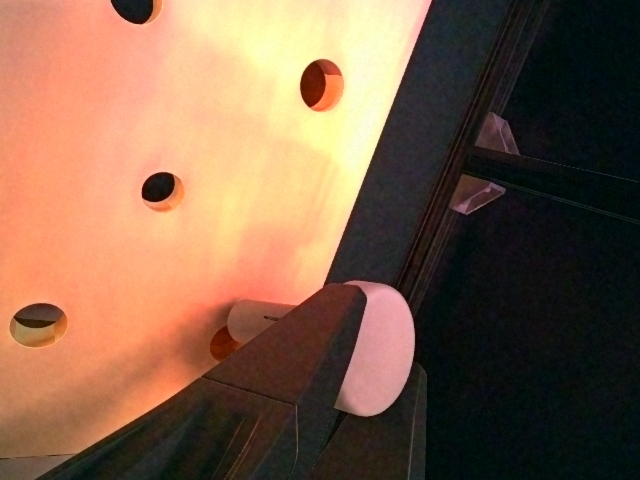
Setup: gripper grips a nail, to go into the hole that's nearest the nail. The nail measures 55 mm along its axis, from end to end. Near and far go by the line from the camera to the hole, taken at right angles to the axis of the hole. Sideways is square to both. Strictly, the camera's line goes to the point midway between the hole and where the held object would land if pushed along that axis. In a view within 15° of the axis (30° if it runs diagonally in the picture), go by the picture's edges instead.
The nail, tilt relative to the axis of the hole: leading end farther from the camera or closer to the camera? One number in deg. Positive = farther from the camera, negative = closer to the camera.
5

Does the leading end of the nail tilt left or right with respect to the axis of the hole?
Left

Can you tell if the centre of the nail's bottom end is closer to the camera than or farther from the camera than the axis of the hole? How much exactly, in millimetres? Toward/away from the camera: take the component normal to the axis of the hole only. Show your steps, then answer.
Leading end at (244, 320), hole at (231, 343)
Gap along the axis ≈ 11.1 mm
Pushed straight in, it lands at (232, 305)
Its miss has a component of 29.7 px closer to the camera
Scale that way ≈ 2.28 px/mm
Offset = 29.7 / 2.28 = 13.0 mm
Answer: Closer, 13.0 mm
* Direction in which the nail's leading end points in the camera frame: [-0.73, -0.02, 0.68]
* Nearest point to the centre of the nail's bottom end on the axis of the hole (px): (242, 359)
